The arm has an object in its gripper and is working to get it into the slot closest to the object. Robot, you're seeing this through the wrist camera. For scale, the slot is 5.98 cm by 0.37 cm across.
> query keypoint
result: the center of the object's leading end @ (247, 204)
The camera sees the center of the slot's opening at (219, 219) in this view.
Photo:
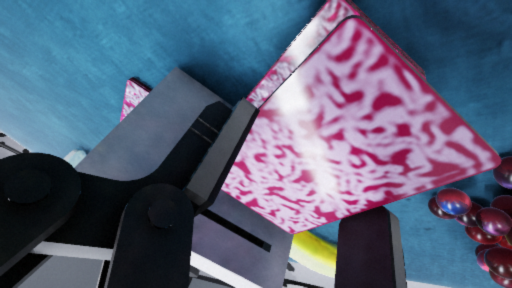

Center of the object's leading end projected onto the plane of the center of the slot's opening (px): (229, 213)
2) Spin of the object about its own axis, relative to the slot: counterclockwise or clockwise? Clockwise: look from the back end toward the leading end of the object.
Clockwise
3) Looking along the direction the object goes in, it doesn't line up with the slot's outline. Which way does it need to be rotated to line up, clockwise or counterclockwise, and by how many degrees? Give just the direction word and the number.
counterclockwise 2
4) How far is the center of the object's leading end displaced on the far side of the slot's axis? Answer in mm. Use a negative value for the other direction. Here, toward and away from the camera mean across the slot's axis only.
+7
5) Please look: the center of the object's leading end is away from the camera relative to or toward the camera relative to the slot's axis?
Away
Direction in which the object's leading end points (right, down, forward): [-0.54, 0.47, 0.69]
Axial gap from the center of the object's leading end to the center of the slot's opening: 22 mm
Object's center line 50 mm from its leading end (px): (321, 161)
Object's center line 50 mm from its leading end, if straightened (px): (318, 167)
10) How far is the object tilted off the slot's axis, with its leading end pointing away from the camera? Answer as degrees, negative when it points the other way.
-4
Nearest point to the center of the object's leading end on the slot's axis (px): (237, 210)
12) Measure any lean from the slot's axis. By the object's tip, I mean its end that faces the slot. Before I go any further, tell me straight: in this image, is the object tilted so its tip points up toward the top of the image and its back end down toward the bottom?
No
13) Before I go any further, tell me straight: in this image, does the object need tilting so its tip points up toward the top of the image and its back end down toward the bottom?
Yes
